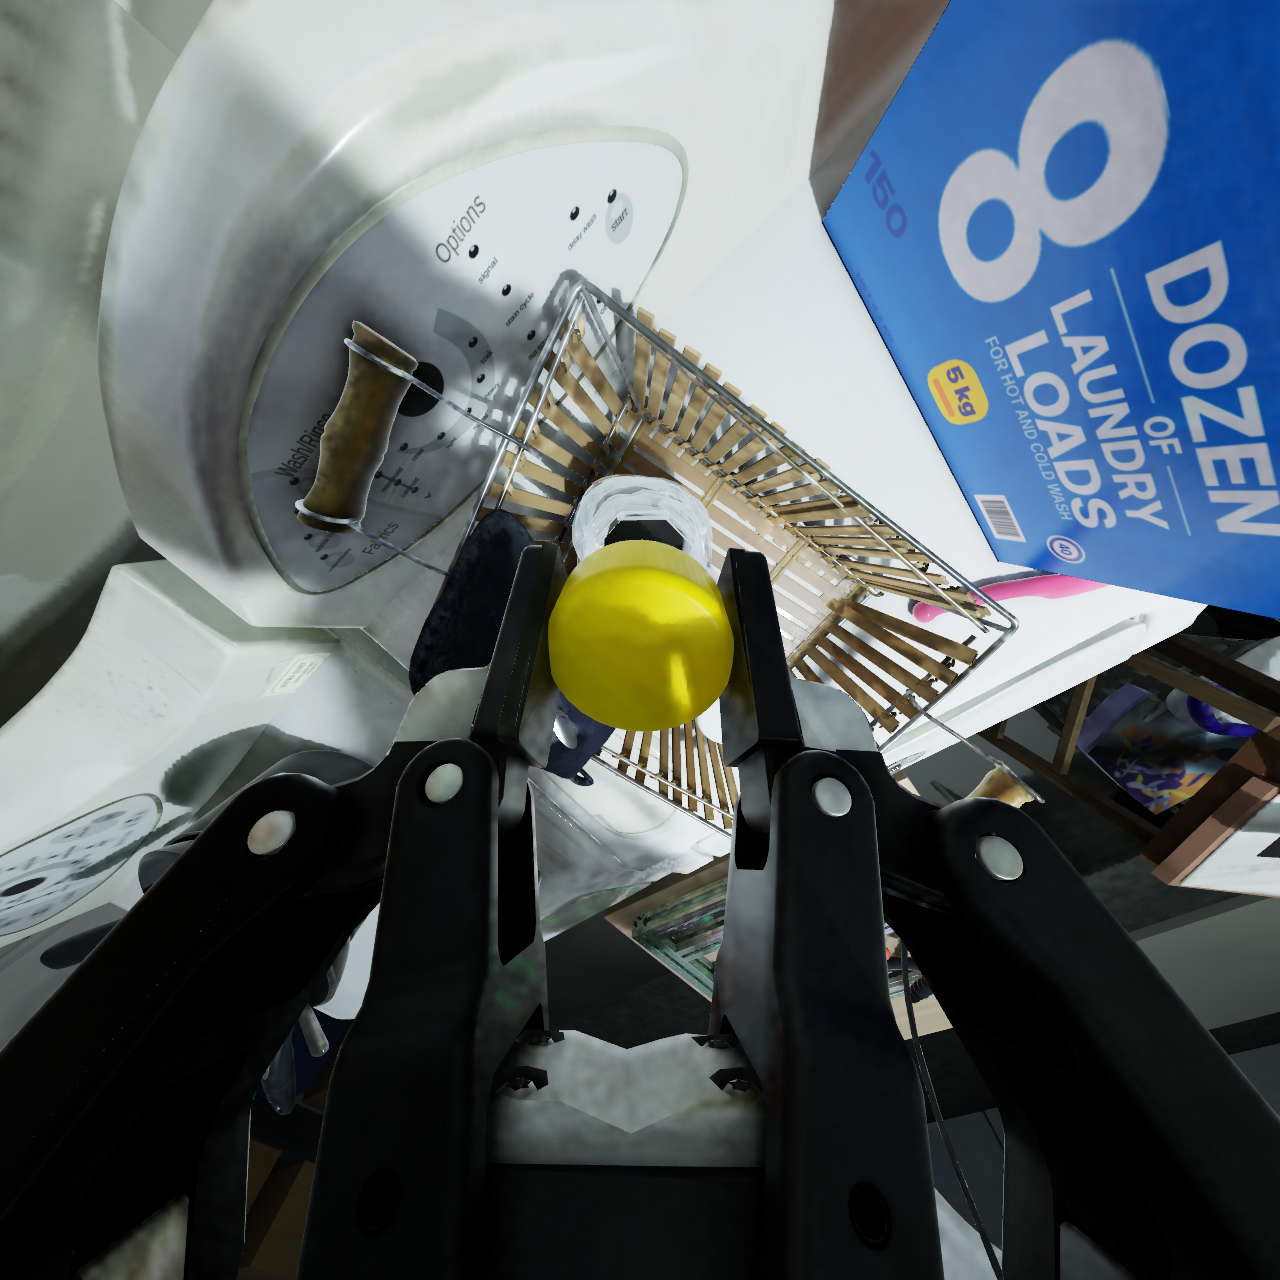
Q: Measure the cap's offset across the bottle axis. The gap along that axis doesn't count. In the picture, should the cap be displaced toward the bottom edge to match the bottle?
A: No
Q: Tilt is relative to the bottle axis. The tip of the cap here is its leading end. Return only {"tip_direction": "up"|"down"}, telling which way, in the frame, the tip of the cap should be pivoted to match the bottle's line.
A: {"tip_direction": "down"}
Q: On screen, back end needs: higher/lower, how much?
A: Higher, 8°
